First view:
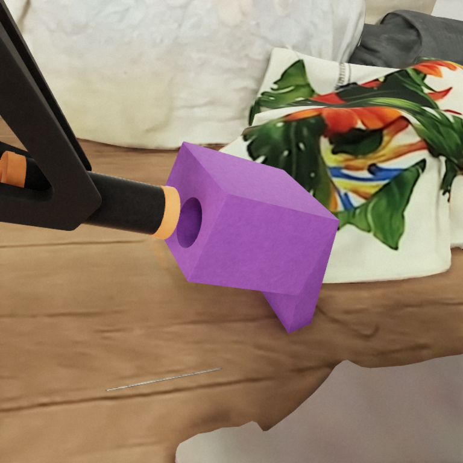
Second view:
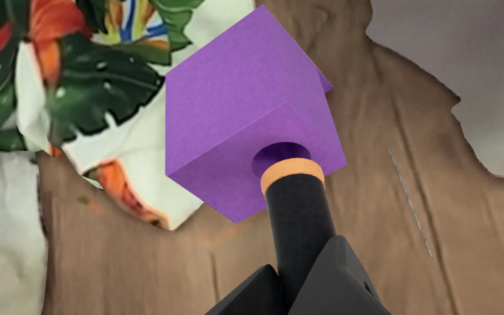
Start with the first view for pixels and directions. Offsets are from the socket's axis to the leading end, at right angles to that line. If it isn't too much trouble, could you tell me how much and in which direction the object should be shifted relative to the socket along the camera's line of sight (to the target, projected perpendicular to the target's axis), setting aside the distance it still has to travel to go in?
5.7 mm away from the camera
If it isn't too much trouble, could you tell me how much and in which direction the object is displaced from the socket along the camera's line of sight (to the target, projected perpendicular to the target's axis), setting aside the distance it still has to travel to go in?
5.7 mm toward the camera
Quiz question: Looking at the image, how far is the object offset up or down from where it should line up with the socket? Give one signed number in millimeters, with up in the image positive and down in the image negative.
+1.9 mm
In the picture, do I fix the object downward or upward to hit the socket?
Fix it downward in the picture.
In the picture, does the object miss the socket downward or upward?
It misses upward in the picture.
